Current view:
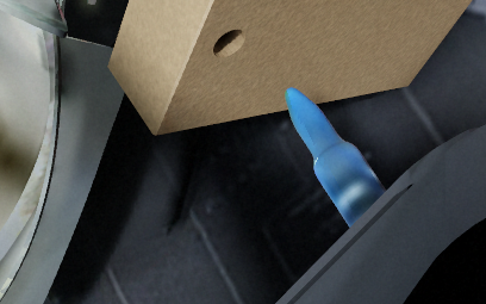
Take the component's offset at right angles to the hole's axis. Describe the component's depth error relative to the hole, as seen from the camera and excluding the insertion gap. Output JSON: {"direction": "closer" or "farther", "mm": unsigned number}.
{"direction": "farther", "mm": 2.9}

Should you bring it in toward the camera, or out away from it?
In toward the camera

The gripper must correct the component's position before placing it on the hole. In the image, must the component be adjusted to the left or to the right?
To the left
